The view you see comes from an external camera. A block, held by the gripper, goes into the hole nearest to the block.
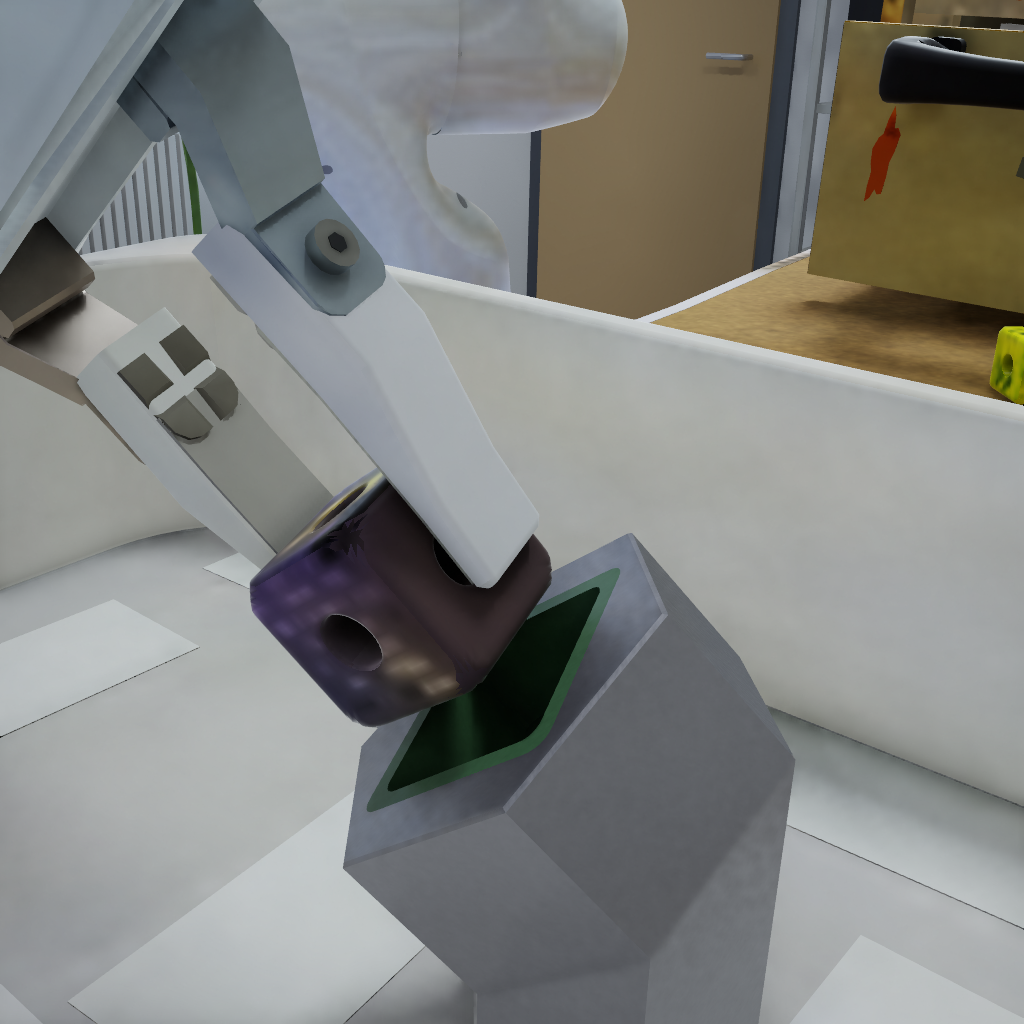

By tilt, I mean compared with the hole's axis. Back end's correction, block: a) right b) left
b

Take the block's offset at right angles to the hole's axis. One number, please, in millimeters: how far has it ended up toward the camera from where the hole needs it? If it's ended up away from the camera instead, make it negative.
-5.3 mm

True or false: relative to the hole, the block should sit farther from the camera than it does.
False

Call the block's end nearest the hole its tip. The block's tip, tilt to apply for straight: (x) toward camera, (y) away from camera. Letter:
y

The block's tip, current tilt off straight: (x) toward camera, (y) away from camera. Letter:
x

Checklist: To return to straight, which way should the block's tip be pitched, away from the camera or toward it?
The tip should be pitched 3° away from the camera.
